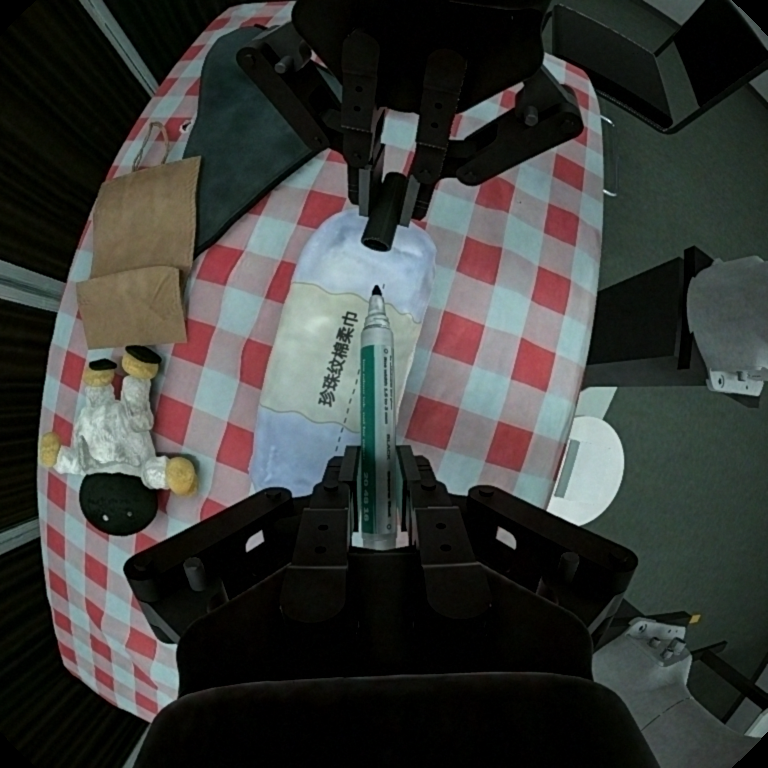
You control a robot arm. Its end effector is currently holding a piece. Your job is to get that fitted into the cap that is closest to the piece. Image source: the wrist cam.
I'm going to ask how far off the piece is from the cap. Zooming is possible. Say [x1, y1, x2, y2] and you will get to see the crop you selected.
[300, 180, 450, 330]
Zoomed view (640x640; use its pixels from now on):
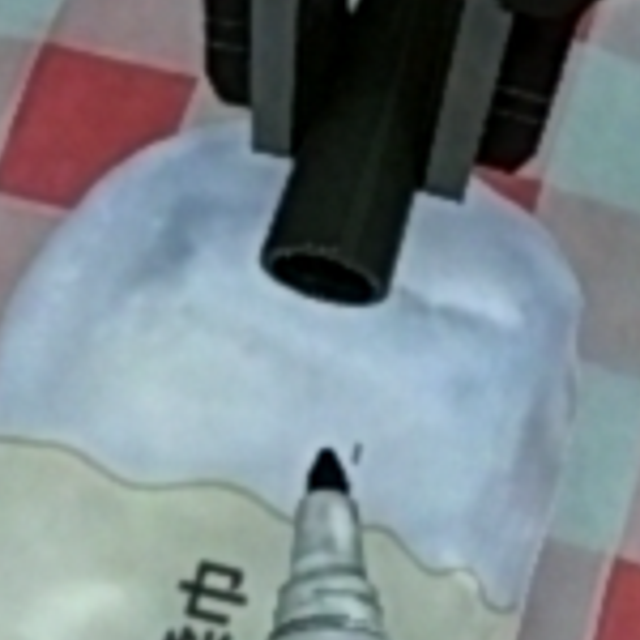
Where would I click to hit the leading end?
(326, 449)
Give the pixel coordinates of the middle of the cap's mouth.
(323, 278)
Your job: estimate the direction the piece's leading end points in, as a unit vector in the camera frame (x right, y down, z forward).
[-0.02, -0.97, 0.25]
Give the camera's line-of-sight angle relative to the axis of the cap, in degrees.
68°
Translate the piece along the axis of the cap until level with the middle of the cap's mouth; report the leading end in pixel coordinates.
(369, 304)
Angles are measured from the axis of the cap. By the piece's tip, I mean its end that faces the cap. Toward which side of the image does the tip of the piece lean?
Left
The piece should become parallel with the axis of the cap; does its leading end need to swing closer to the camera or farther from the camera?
closer
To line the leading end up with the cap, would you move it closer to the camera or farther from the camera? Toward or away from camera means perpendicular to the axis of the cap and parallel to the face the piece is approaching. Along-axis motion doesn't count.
closer
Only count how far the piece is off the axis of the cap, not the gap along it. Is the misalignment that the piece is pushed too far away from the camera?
Yes
